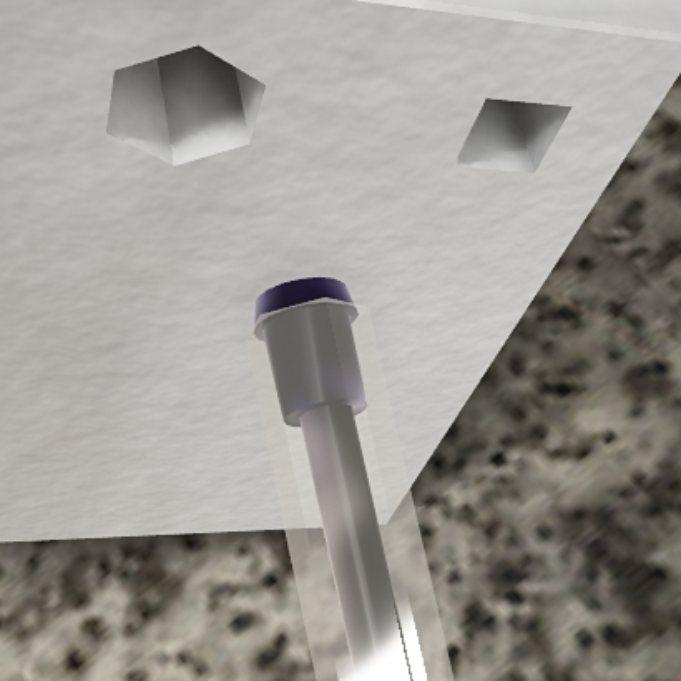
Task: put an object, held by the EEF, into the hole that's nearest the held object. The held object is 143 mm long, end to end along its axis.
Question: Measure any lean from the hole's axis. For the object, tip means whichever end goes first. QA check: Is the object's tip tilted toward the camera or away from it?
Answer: The tip is tilted 14° toward the camera.
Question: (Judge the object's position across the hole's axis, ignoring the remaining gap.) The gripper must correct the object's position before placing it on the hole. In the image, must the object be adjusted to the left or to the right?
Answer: To the left
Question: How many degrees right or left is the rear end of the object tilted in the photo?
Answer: 2° right.
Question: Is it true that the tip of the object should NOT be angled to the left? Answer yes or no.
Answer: yes
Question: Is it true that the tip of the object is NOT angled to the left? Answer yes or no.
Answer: no
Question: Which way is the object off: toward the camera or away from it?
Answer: Toward the camera, 0.7 mm.
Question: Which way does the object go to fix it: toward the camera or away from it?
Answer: Away from the camera, 0.7 mm.
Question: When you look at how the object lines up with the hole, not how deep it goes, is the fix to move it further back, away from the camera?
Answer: Yes
